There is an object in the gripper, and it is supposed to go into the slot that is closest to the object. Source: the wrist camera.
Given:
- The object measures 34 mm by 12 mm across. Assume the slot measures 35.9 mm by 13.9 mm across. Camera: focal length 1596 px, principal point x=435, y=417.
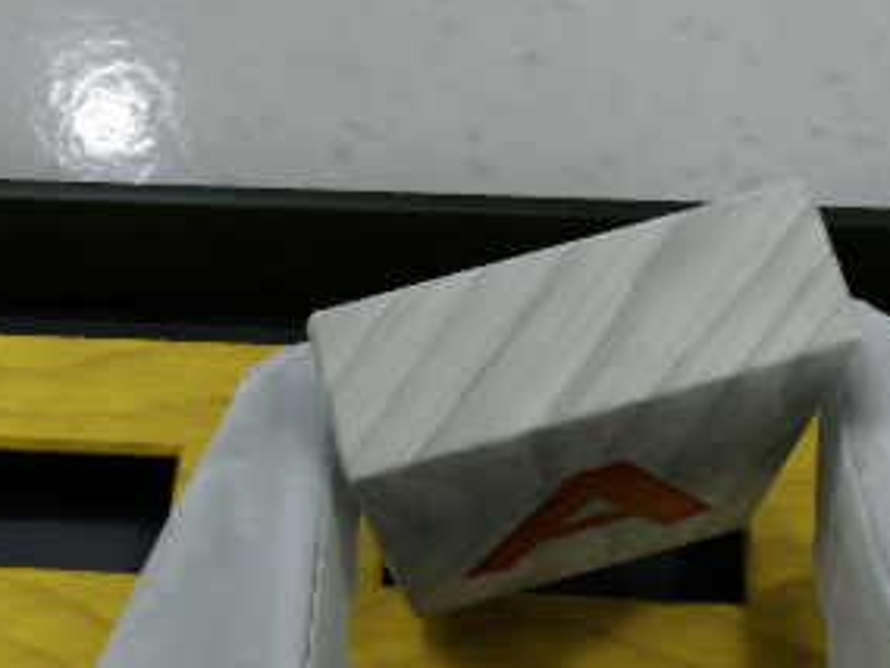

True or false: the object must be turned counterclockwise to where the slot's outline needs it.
False

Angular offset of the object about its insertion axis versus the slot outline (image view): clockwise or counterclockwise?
counterclockwise

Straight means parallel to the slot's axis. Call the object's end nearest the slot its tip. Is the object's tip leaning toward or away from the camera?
It's leaning away from the camera.

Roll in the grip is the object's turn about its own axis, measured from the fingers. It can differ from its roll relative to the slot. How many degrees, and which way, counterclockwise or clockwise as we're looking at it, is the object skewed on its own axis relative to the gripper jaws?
15.2 degrees counterclockwise
